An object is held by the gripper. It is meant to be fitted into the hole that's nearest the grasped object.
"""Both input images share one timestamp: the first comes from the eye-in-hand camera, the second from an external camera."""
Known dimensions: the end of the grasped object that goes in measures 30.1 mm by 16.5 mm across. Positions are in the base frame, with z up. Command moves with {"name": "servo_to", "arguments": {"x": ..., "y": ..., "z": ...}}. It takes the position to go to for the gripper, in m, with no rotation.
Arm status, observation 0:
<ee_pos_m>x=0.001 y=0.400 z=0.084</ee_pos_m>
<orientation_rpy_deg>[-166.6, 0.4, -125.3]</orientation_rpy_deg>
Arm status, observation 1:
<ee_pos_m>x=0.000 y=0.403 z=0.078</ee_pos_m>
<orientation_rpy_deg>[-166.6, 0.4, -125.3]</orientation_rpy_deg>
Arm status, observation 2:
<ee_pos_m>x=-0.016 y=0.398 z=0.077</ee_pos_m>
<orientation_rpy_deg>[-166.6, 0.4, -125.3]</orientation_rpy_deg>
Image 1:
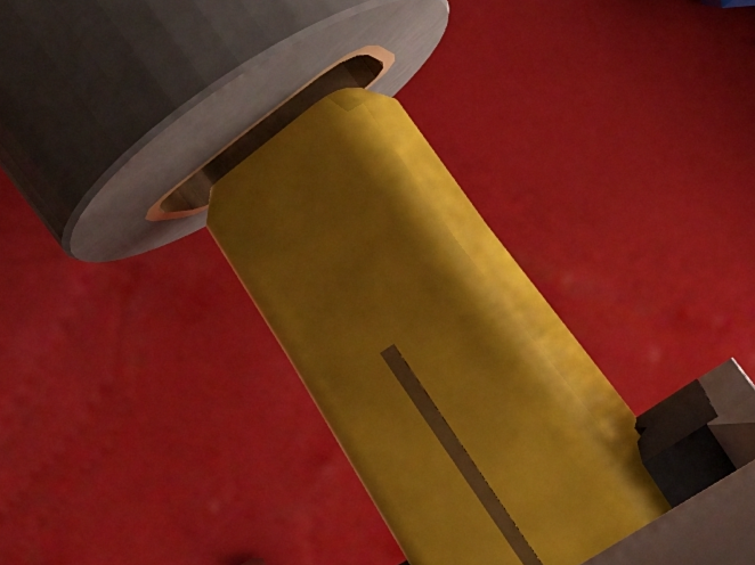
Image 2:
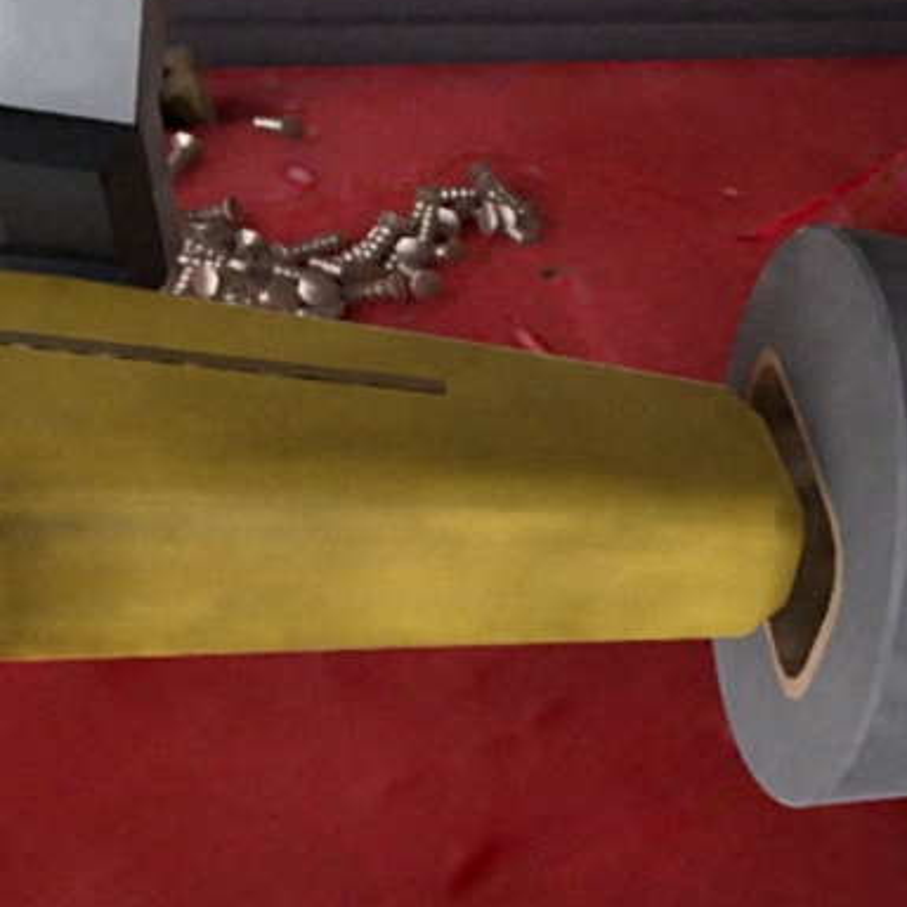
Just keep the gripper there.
{"name": "servo_to", "arguments": {"x": -0.016, "y": 0.398, "z": 0.077}}

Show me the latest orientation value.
[-166.6, 0.4, -125.3]

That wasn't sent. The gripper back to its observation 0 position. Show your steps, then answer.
Now at x=-0.016 y=0.398 z=0.077
Move by x=0.017 y=0.002 z=0.007
x: -0.016 + 0.017 = 0.001
y: 0.398 + 0.002 = 0.400
z: 0.077 + 0.007 = 0.084
Answer: {"name": "servo_to", "arguments": {"x": 0.001, "y": 0.400, "z": 0.084}}
